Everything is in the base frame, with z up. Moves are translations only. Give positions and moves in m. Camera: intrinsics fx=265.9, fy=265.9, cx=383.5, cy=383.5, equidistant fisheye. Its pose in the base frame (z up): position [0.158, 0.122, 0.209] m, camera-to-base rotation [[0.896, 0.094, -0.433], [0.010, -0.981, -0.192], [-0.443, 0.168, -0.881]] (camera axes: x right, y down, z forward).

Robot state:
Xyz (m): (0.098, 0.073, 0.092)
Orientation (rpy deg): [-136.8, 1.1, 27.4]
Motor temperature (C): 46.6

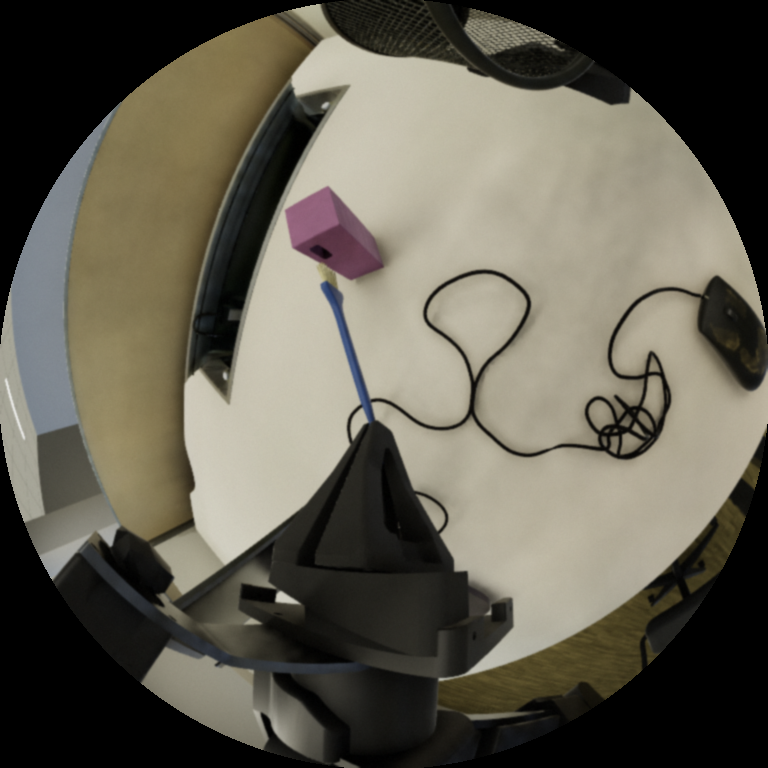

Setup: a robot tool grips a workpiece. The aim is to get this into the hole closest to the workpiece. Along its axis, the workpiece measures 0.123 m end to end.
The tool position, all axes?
(0.098, 0.073, 0.092)

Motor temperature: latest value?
46.6 C
